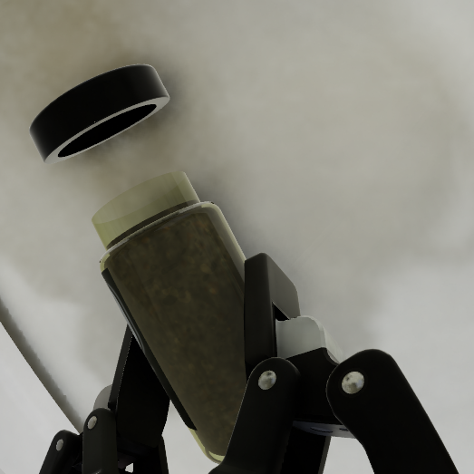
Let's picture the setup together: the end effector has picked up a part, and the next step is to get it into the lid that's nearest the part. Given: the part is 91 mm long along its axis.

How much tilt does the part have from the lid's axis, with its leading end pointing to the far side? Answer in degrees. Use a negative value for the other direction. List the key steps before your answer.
If it were straight, the part would be seen about 93° from end-on
It's seen about 78° from end-on
Its rear end leans 93 - 78 = 15° to the near side, so its leading end points to the far side
Answer: 15
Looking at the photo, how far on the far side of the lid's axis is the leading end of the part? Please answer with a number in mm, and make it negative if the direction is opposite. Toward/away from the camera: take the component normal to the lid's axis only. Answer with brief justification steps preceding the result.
Leading end at (138, 198), lid at (107, 130)
Gap along the axis ≈ 24.4 mm
Pushed straight in, it lands at (105, 133)
Its miss has a component of 1.4 px to the far side
Scale that way ≈ 0.45 px/mm
Offset = 1.4 / 0.45 = 3.1 mm
Answer: 3.1
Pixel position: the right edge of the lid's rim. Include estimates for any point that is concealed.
(156, 106)
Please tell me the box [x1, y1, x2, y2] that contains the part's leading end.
[91, 171, 185, 223]
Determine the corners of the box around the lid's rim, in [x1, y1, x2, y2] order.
[57, 104, 156, 157]
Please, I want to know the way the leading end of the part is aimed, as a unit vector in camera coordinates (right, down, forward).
[-0.46, -0.89, -0.03]
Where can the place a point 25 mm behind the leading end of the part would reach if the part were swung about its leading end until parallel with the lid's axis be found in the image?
(172, 263)
